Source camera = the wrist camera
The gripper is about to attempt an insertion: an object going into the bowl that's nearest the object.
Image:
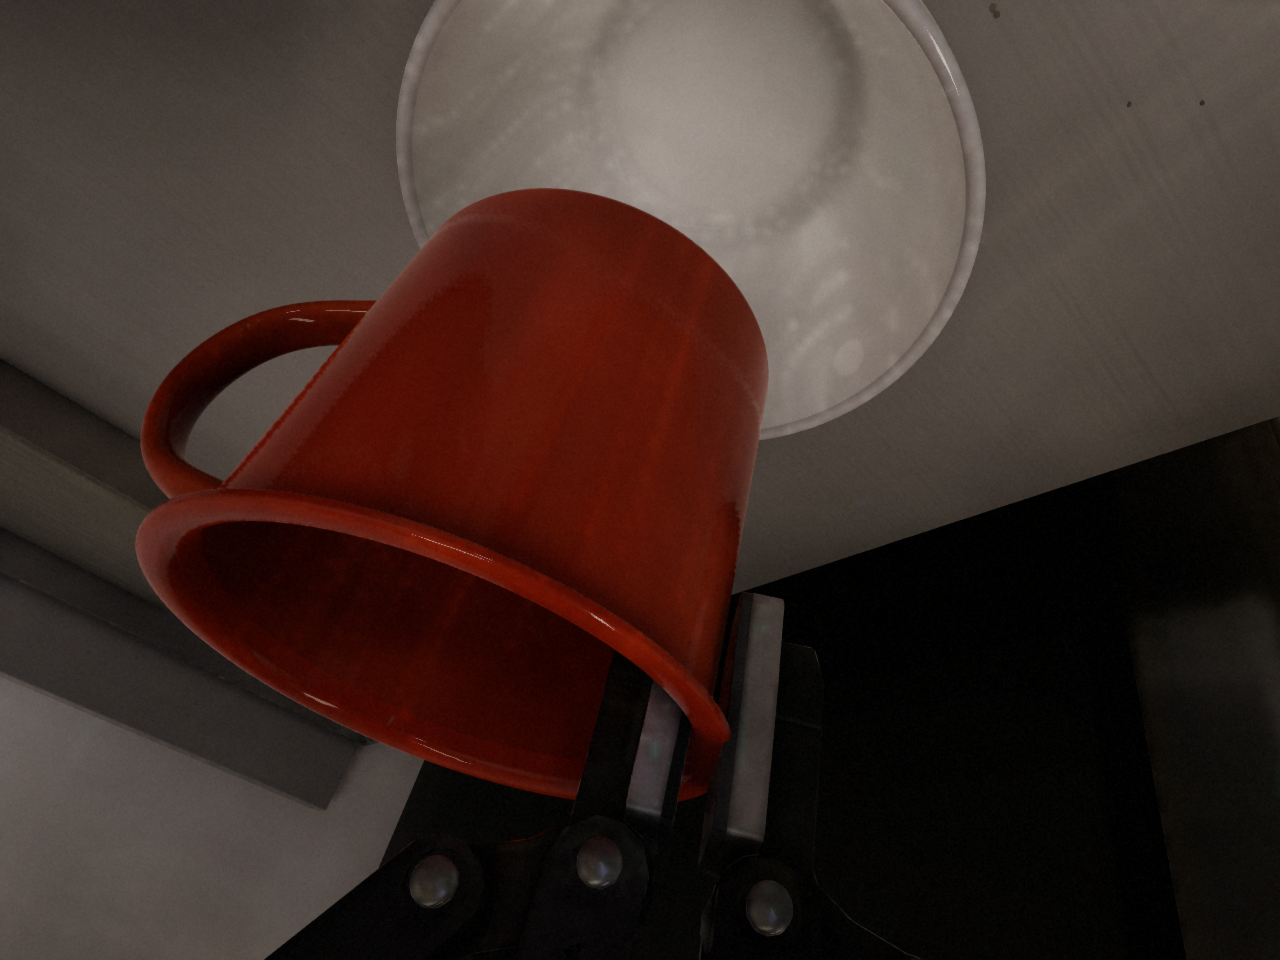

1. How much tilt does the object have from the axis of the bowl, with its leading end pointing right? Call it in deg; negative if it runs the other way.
+1
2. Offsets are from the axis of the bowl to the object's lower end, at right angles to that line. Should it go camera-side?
Yes.
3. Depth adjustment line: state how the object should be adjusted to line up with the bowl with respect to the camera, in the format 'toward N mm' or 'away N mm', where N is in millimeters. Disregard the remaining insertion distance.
toward 14 mm
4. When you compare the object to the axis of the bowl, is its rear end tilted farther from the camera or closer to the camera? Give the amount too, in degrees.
farther, 2 degrees
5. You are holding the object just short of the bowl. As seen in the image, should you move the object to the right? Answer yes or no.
Yes
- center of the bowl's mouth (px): [668, 245]
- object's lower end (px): [589, 350]
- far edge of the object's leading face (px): [552, 449]
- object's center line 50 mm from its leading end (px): [506, 535]
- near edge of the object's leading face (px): [644, 205]
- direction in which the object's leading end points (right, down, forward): [0.26, -0.76, 0.60]
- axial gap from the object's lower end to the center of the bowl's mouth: 28 mm
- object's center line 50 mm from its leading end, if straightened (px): [511, 532]
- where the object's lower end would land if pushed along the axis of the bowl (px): [621, 277]
